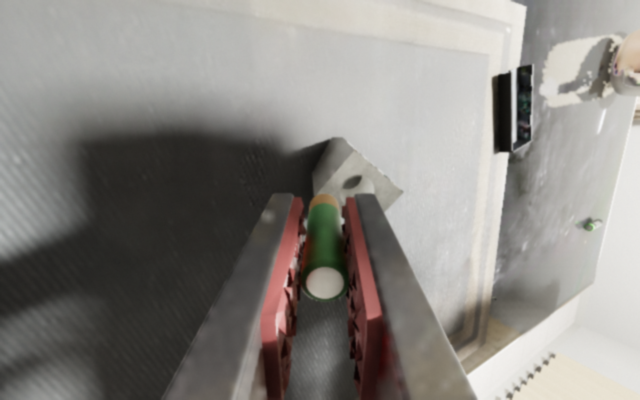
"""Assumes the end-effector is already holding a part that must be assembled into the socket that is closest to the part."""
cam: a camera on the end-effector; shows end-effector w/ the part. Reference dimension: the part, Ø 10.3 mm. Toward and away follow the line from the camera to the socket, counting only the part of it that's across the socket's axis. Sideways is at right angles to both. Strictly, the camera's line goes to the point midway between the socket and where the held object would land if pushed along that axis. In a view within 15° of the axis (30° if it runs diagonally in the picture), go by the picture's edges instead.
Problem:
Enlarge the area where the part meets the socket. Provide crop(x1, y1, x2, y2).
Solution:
crop(210, 140, 400, 330)
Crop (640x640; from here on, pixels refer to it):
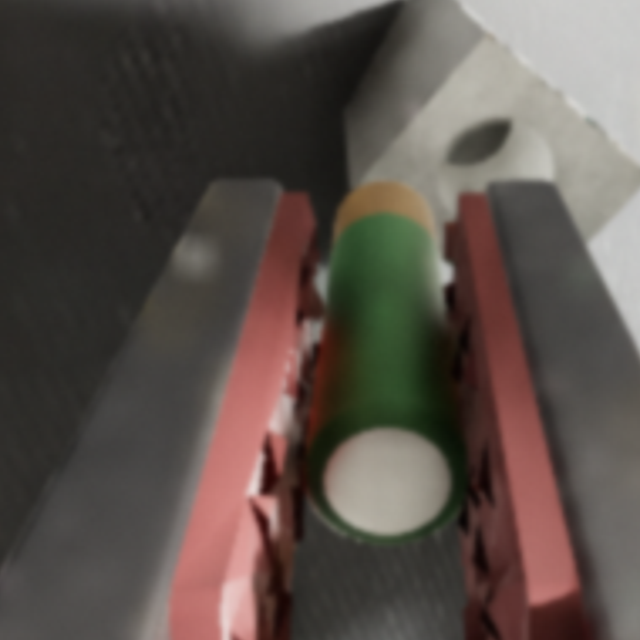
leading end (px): (384, 221)
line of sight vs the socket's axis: 21°
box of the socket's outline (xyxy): [437, 118, 553, 230]
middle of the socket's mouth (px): (495, 175)
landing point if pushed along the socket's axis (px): (377, 178)

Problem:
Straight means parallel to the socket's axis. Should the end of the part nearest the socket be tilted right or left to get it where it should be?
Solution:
left
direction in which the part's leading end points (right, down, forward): [0.01, -0.34, 0.94]
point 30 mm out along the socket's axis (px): (552, 277)

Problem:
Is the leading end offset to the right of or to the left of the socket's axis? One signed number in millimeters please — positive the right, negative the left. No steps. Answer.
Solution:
-13.4

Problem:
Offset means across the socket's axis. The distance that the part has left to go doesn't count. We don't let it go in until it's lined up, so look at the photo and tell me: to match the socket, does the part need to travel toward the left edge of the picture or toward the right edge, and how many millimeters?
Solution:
Toward the right edge, 13.4 mm
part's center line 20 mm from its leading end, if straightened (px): (398, 304)
